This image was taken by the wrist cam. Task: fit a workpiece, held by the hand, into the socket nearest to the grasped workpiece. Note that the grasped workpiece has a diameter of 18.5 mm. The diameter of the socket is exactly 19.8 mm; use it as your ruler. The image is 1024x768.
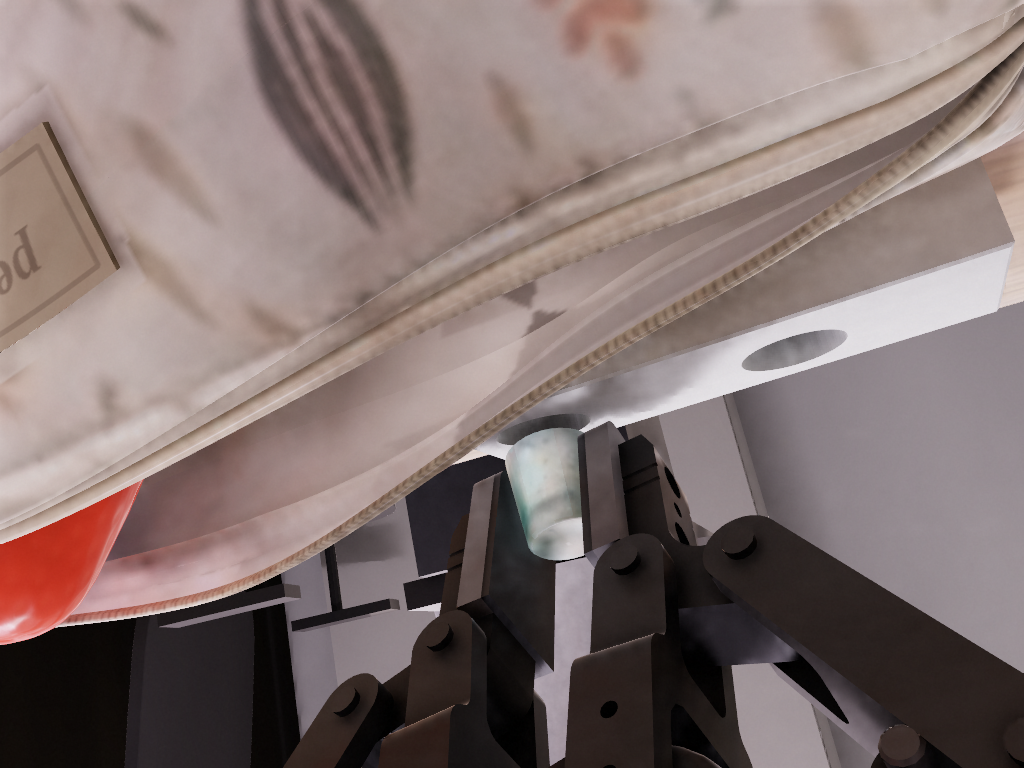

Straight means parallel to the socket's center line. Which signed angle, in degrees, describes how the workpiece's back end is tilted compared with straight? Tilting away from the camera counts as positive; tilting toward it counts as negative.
-20°
